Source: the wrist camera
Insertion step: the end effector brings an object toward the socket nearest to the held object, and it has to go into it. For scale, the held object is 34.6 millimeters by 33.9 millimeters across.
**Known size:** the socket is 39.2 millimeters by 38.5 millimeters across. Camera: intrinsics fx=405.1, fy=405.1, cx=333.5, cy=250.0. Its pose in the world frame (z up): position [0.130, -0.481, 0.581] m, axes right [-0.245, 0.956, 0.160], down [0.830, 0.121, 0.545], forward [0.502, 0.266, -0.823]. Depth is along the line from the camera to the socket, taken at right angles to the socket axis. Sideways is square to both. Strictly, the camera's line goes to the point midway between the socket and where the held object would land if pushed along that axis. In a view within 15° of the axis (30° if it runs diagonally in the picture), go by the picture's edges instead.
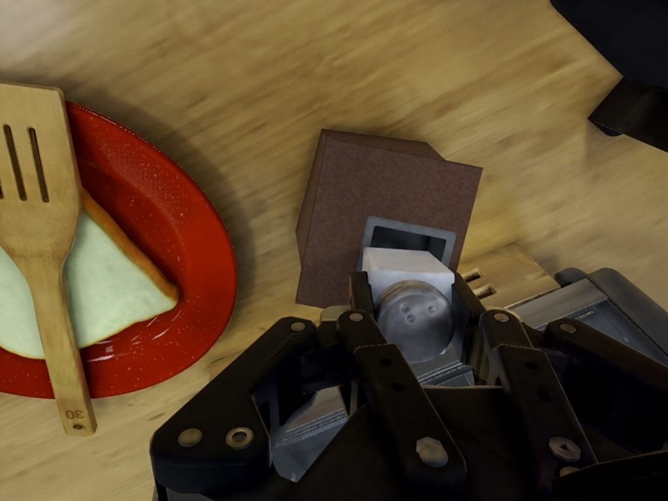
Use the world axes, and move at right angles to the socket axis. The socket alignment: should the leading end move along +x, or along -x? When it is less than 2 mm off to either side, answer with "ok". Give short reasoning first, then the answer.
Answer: Move right ≈ 7.4 mm, along [-0.68, 0.73, -0.05]
Move to the far side ≈ -3.1 mm, along [0.64, 0.63, 0.43]
x: 7.4 × -0.68 + -3.1 × 0.64 = -7.0 mm
Answer: -x

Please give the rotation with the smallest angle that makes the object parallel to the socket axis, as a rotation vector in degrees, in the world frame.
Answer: [-1, 0, 0]

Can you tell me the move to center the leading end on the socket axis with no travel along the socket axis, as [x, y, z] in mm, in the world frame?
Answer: [-7.0, 3.5, -1.7]

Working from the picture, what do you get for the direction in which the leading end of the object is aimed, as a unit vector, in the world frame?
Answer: [0.35, 0.27, -0.90]

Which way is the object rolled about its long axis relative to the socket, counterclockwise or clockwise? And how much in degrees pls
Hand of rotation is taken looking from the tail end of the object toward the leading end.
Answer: counterclockwise, 7°

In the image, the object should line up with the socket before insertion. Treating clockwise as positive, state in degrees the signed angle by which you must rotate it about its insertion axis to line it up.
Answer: +7°

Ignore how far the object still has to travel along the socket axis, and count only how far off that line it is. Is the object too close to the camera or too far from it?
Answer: Too far

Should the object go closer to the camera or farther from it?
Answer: Closer

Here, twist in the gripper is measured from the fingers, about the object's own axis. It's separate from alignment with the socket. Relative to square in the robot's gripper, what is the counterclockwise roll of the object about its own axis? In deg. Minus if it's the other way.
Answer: -2

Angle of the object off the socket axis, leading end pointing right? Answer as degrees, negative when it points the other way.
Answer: 0

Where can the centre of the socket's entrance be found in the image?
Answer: (402, 268)

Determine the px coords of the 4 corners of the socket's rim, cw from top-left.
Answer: (374, 225), (446, 239), (429, 310), (359, 296)

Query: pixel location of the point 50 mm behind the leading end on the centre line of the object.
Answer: (407, 311)

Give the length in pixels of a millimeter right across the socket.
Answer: 1.9

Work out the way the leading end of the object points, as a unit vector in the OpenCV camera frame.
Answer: [0.03, -0.17, 0.98]

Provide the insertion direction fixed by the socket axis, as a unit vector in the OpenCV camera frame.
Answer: [0.02, -0.17, 0.99]

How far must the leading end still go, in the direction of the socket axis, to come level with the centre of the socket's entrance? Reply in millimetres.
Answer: Can't tell exactly from nearly end-on: roughly 0 to 20 mm. A side view would help.

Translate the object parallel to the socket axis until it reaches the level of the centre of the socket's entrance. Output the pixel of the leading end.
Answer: (393, 280)

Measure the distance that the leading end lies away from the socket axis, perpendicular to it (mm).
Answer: 8.0 mm
